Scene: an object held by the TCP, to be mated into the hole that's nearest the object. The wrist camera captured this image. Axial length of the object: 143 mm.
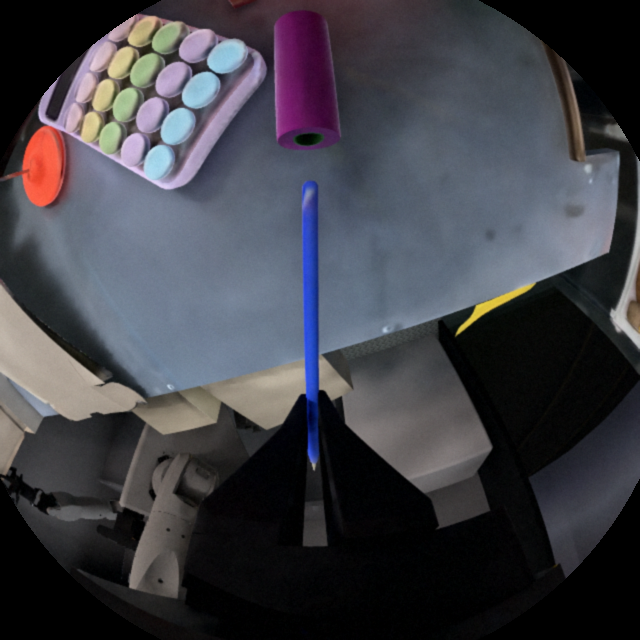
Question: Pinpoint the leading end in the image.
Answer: (310, 181)

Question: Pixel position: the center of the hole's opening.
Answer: (308, 139)

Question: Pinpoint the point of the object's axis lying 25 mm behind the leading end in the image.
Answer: (310, 247)

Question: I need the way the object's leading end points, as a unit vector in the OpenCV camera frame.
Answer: [0.00, -0.95, -0.31]

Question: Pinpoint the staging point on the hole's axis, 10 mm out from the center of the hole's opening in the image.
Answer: (310, 166)

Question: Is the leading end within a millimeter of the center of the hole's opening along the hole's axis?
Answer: No

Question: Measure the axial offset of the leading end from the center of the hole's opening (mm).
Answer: 12.8

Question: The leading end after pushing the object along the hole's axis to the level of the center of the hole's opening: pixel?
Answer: (308, 149)

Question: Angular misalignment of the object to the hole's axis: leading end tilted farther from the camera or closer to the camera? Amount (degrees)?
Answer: 1 degree farther

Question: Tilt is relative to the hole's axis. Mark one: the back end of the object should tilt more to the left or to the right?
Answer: right

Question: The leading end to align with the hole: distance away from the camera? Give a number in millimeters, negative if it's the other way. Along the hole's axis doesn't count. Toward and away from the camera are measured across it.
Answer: -9.8

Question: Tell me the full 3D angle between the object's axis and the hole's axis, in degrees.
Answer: 4
